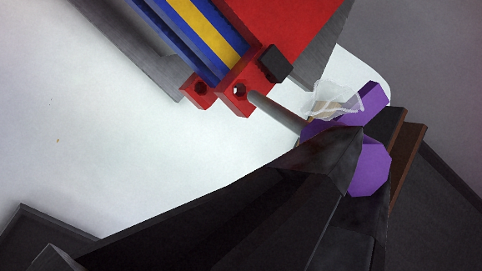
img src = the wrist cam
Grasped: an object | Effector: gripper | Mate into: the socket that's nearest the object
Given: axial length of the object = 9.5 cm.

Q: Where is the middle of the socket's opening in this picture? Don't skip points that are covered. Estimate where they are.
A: [241, 89]
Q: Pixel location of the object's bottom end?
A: [249, 93]
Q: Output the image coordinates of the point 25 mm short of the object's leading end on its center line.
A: [269, 106]
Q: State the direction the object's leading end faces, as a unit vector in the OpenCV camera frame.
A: [-0.36, -0.29, 0.89]
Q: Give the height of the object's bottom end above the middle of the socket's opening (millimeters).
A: 18.4
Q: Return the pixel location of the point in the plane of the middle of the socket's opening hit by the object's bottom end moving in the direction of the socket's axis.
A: [233, 92]
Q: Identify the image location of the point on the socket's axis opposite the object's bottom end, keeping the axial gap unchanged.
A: [258, 90]
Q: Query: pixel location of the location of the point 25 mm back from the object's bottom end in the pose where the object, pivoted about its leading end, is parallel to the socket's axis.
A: [276, 95]
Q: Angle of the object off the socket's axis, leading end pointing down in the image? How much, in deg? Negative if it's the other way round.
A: -11
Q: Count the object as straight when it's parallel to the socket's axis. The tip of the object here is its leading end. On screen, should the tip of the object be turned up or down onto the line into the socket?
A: down
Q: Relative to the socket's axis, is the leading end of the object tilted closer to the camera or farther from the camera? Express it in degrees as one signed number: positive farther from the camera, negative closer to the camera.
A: 7
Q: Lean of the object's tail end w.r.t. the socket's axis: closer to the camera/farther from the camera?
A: Closer
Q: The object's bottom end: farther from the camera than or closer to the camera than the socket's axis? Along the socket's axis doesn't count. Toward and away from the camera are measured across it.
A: Closer
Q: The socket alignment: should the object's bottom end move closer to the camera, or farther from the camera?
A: Farther
